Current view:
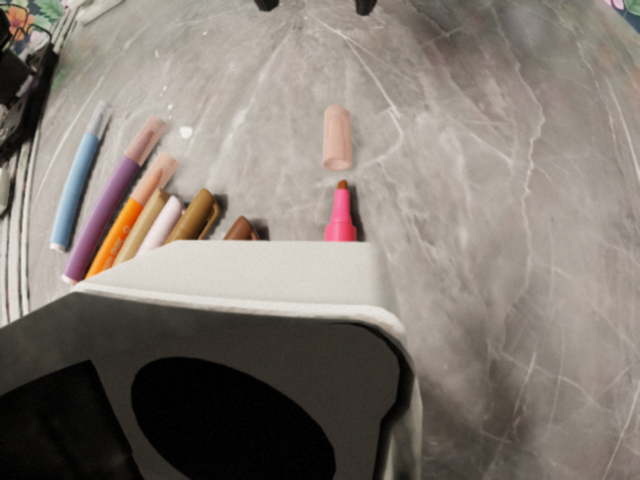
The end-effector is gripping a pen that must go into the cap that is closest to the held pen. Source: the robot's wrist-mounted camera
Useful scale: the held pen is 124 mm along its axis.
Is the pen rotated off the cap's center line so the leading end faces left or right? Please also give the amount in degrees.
2° right

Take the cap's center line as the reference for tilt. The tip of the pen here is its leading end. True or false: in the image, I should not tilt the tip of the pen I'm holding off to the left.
False

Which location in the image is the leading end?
[343, 179]

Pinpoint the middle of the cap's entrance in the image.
[336, 164]

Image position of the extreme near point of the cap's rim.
[336, 159]

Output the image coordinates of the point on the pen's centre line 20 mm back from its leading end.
[342, 215]

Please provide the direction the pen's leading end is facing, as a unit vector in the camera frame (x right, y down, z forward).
[0.06, -0.96, 0.28]

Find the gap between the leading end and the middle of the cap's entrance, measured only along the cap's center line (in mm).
8.6

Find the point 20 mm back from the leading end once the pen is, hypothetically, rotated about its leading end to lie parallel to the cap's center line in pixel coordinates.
[343, 215]

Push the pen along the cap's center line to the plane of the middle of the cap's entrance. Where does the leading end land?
[343, 164]
